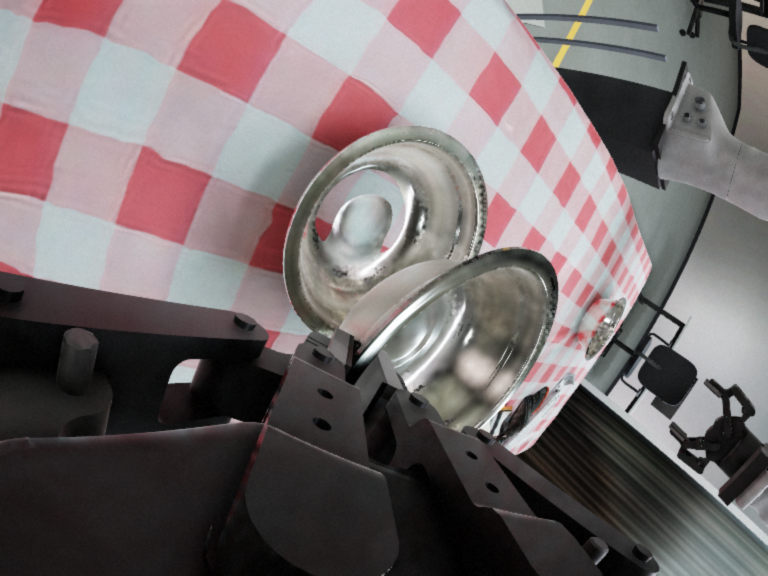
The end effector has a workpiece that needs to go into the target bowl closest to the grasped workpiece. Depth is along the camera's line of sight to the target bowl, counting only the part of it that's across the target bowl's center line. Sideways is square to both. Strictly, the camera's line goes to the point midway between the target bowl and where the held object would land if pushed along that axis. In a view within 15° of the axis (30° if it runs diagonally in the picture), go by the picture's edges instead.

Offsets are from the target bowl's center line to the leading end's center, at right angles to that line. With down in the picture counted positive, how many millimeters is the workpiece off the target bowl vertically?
33.1 mm
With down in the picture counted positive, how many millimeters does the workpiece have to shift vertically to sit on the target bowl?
-33.1 mm
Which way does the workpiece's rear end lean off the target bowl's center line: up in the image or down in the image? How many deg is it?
0°
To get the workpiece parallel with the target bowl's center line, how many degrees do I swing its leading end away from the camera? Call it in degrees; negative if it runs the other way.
1
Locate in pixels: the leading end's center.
[400, 333]
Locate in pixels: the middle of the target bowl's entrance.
[400, 248]
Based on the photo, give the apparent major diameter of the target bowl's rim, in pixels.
216 px
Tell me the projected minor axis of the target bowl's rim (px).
160 px
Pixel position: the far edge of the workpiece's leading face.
[431, 353]
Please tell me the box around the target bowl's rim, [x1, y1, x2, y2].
[296, 140, 478, 338]
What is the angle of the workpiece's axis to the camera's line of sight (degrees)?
54°
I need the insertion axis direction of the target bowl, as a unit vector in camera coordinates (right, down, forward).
[-0.52, -0.48, 0.70]
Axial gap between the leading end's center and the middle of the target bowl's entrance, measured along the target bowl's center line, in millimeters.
34.2 mm
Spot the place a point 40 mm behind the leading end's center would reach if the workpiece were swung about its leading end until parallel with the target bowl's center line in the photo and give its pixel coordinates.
[451, 384]
